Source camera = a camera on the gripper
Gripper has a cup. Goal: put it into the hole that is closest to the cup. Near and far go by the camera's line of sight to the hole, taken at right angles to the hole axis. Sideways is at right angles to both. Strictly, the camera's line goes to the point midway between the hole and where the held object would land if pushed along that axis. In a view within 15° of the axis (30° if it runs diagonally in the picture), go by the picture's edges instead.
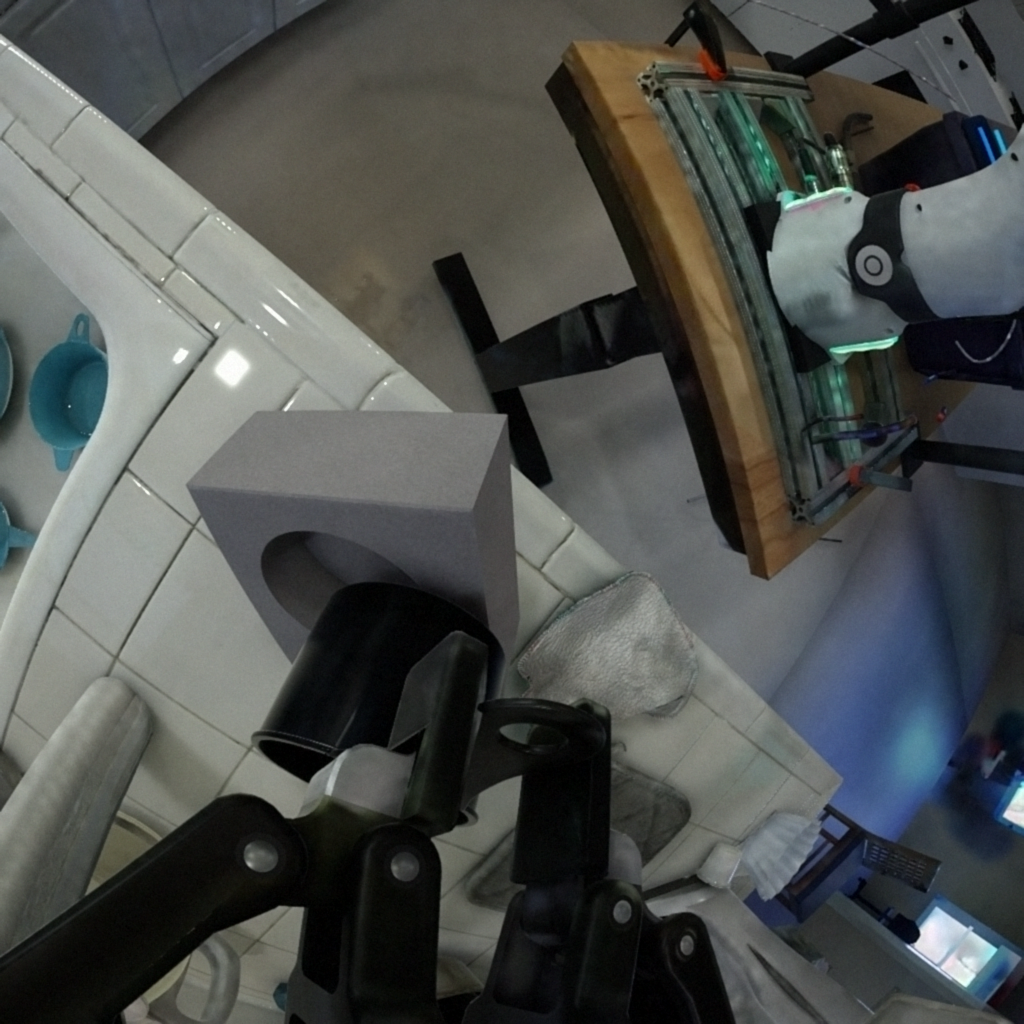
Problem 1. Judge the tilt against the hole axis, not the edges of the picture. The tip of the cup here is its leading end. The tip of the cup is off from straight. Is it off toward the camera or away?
toward
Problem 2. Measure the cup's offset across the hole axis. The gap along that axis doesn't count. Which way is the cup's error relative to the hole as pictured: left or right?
Right
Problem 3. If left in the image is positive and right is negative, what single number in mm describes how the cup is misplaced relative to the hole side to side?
-29.6 mm
